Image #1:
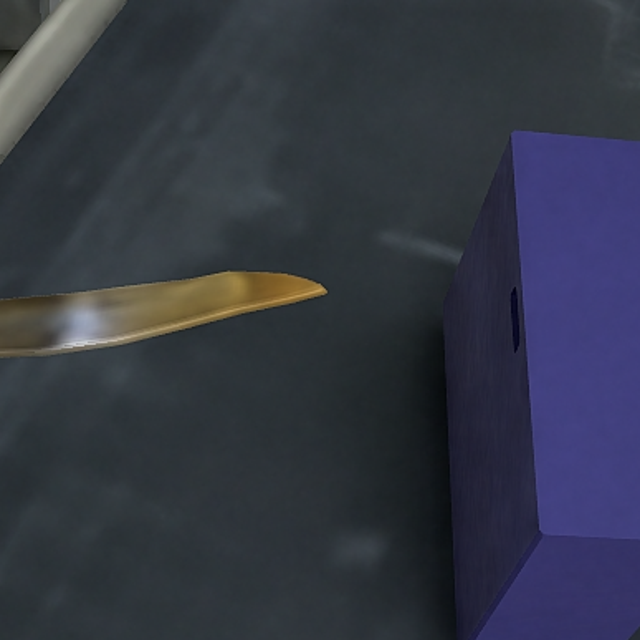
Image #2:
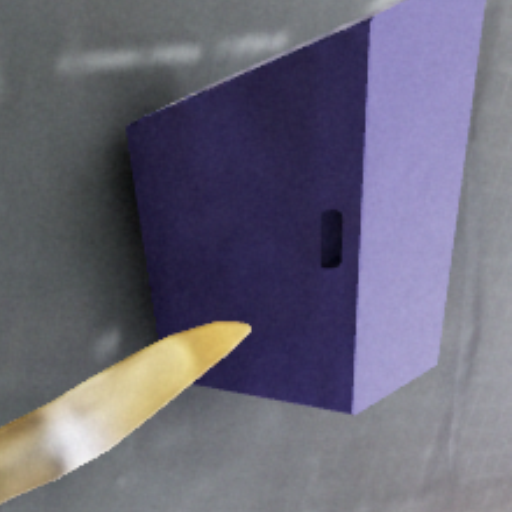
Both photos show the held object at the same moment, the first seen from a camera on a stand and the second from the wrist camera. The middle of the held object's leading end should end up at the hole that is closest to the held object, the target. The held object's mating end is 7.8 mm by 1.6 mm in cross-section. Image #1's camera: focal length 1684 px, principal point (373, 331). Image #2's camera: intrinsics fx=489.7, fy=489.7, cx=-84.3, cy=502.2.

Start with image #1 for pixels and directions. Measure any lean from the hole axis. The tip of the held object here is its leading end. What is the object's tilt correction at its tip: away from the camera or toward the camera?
The tip needs 7° away from the camera.
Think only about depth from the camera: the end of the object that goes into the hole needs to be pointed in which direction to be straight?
Away from the camera
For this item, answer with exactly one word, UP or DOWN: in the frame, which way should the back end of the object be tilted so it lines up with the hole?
UP
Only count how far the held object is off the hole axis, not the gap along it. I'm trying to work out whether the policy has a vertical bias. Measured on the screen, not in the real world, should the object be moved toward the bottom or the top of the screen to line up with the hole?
Bottom
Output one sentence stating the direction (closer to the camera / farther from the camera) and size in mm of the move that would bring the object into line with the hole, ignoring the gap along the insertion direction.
Move it 8.2 mm farther from the camera.
